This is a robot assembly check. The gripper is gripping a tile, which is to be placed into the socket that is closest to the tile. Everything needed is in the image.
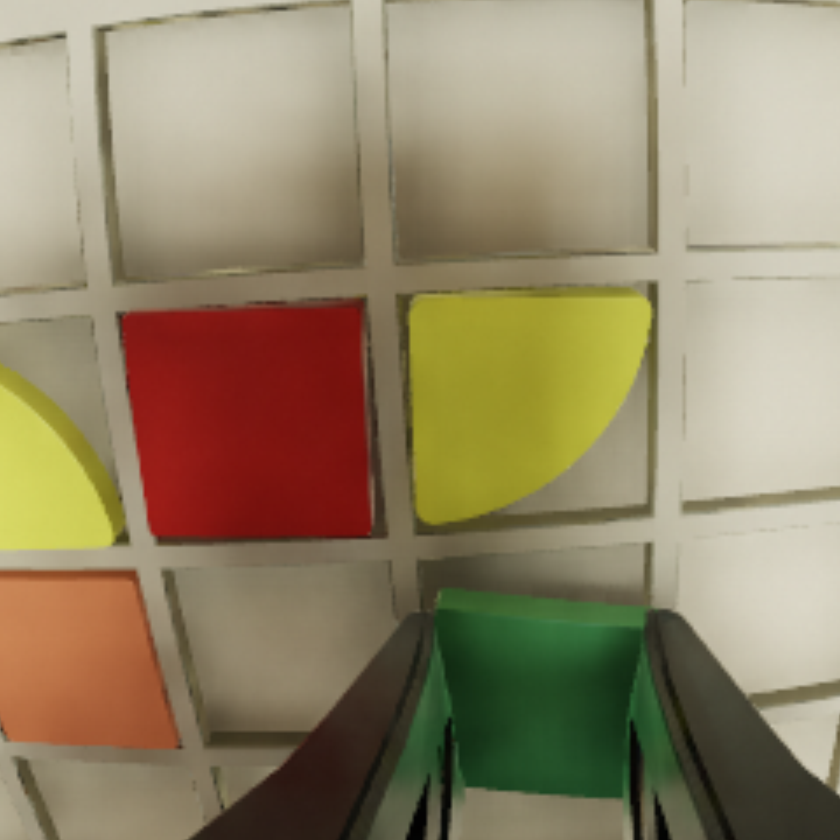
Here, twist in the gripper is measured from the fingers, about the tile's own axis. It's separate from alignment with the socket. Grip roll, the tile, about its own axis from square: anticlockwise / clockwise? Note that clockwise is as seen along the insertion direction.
Clockwise

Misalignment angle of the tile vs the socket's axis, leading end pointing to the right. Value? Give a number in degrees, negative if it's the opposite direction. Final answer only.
6

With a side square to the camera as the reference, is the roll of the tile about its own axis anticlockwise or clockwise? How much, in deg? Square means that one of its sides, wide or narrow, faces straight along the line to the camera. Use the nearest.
Clockwise, 7°

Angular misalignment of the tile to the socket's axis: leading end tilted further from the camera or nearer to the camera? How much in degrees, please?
Further, 2°

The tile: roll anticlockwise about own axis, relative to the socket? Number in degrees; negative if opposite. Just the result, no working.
-8

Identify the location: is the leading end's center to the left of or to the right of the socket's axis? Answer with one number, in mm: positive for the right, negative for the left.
-1

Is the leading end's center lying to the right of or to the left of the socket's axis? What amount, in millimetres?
Left, 1 mm

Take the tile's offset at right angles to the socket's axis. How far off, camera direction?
3 mm too far from the camera.

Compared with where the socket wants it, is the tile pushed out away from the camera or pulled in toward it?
Pushed out

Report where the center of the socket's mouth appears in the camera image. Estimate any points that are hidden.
(539, 650)

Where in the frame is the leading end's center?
(539, 688)

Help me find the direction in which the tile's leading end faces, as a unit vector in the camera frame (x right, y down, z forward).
[0.02, -0.26, 0.96]

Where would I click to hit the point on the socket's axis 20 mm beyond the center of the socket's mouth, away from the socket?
(562, 759)

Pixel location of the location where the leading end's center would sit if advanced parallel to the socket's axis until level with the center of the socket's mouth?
(536, 672)

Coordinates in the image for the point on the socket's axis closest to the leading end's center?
(542, 665)
